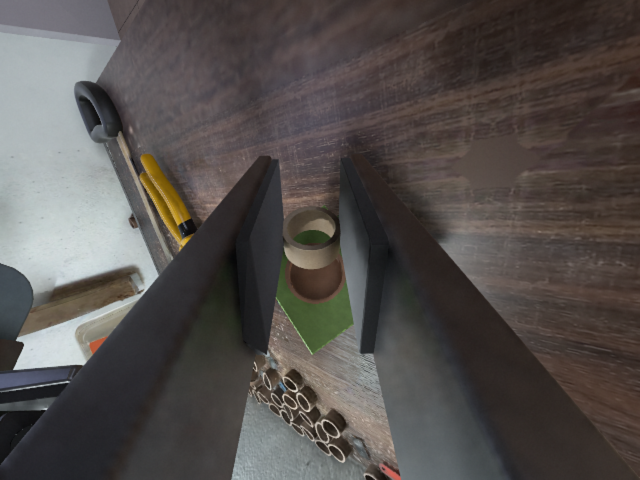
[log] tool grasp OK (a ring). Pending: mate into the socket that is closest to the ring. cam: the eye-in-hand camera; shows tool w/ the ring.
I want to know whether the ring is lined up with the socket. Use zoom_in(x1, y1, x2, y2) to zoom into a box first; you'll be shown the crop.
zoom_in(240, 180, 390, 330)
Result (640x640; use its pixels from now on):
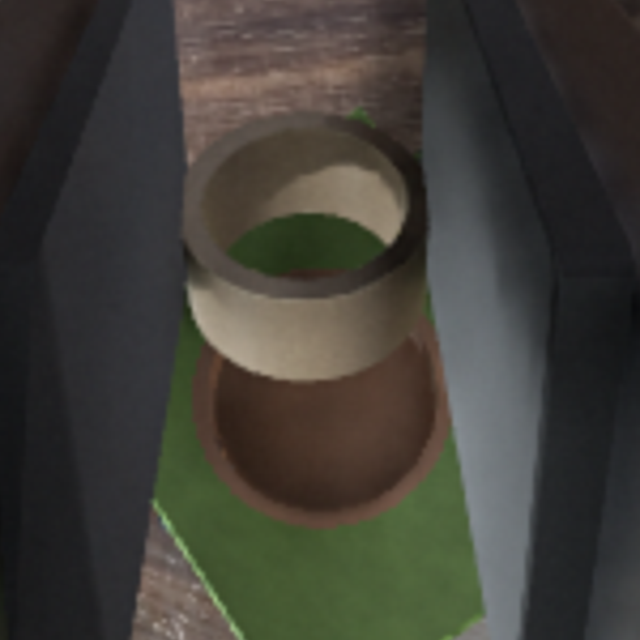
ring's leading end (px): (308, 284)
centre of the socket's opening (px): (322, 393)
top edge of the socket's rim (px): (323, 281)
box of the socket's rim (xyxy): [207, 281, 437, 511]
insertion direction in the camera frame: [0.01, 0.26, 0.97]
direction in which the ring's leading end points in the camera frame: [0.01, 0.64, 0.77]
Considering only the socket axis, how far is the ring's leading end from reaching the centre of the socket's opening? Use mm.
Can't tell exactly when looking along the axis: about 24 to 38 mm. A look from the side would help.
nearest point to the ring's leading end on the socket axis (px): (313, 338)
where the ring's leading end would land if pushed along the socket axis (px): (318, 351)
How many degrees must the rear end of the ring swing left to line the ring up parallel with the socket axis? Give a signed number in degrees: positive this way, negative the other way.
0
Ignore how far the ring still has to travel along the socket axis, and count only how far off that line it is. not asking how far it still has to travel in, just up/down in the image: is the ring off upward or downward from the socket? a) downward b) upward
b
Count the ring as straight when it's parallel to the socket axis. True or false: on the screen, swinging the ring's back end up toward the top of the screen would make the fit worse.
True
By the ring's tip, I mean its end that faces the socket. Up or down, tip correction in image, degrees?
Up 25°
